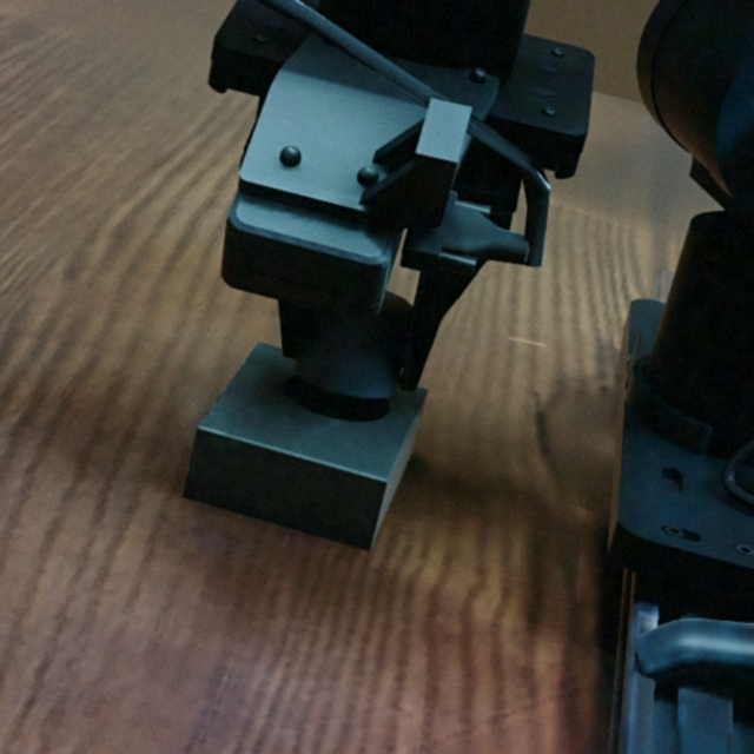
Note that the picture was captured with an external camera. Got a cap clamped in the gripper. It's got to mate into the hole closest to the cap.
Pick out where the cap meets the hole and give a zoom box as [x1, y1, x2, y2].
[250, 270, 470, 490]
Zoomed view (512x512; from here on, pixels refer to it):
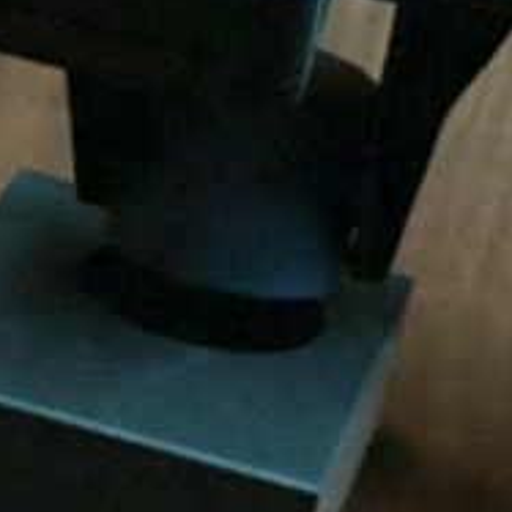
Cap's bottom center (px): (221, 253)
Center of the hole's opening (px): (203, 295)
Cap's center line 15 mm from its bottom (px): (246, 144)
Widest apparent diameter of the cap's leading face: 247 px
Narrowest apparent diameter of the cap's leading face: 72 px
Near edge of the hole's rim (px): (191, 344)
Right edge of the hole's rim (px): (326, 325)
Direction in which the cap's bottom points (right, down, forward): [-0.22, 0.93, 0.29]
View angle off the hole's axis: 67°
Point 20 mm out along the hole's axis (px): (236, 155)
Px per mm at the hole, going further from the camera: 3.0
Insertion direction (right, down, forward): [-0.22, 0.90, 0.37]

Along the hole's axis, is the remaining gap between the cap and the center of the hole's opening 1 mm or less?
No
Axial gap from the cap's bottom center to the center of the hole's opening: 5.7 mm
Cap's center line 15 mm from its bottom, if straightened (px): (246, 147)
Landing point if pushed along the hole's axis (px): (211, 292)
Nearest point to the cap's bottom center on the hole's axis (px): (212, 256)

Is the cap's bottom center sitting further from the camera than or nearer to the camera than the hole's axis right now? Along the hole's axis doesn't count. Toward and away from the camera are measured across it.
Further

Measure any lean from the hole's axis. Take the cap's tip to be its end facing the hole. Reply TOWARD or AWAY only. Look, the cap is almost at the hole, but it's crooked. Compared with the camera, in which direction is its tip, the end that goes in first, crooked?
TOWARD

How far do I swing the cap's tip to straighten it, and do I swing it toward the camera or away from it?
5°, away from the camera

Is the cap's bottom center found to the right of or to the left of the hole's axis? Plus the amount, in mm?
Right, 1.0 mm
